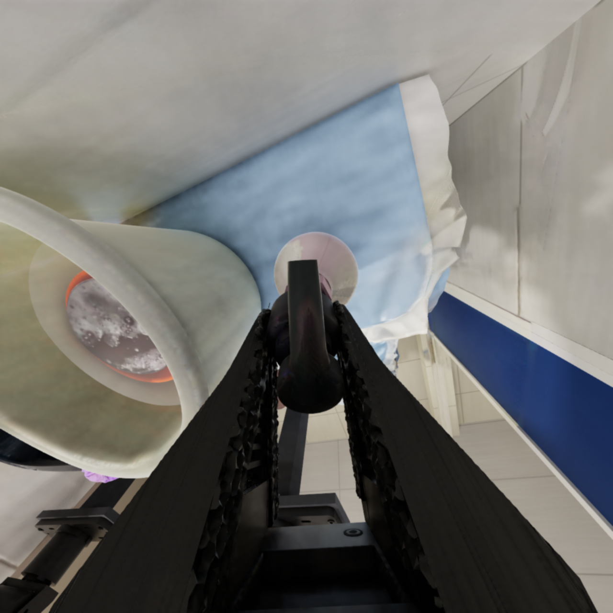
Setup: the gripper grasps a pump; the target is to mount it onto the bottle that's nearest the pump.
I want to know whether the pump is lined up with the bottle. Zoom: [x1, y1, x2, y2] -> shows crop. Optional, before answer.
[210, 230, 410, 430]
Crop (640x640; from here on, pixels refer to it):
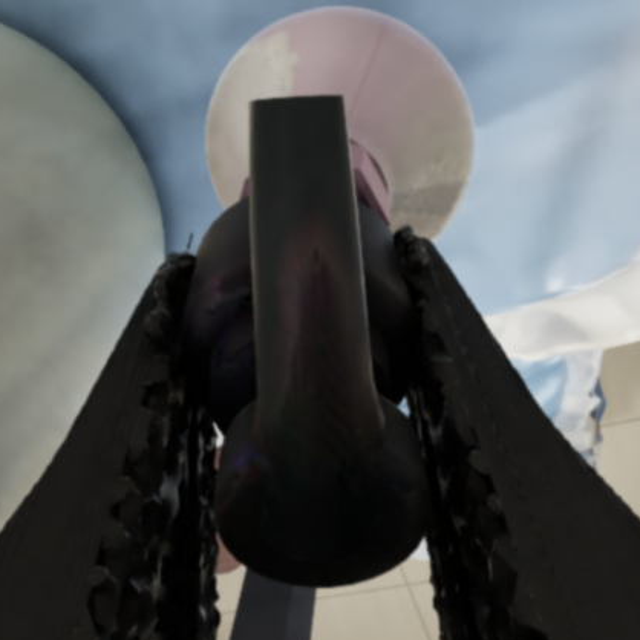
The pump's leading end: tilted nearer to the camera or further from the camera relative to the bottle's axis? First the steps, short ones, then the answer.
If it were straight, the pump would be seen about 27° from end-on
It's seen about 33° from end-on
Its rear end leans 33 - 27 = 6° further from the camera, so its leading end points nearer to the camera
Answer: nearer
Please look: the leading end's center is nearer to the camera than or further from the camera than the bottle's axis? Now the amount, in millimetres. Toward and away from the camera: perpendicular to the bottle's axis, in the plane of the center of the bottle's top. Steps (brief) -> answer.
Leading end at (299, 281), bottle at (308, 229)
Gap along the axis ≈ 11.1 mm
Pushed straight on, it lands at (308, 251)
Its miss has a component of 20.9 px further from the camera
Scale that way ≈ 5.74 px/mm
Offset = 20.9 / 5.74 = 3.6 mm
Answer: further, 3.6 mm
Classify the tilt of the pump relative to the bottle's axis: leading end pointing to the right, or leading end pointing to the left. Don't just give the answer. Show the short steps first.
Leading end at (299, 281)
30 mm back along its center line: (302, 440)
If it were straight, that would be at (263, 410)
The difference has a component of 47.3 px to the right
At about 9.69 px/mm, that's 47.3 / 9.69 = 4.9 mm
Its rear end leans asin(4.9 / 30) = 9° that way, so its leading end points to the left
Answer: left
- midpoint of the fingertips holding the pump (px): (298, 266)
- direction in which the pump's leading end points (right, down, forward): [-0.02, -0.50, 0.86]
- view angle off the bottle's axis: 22°
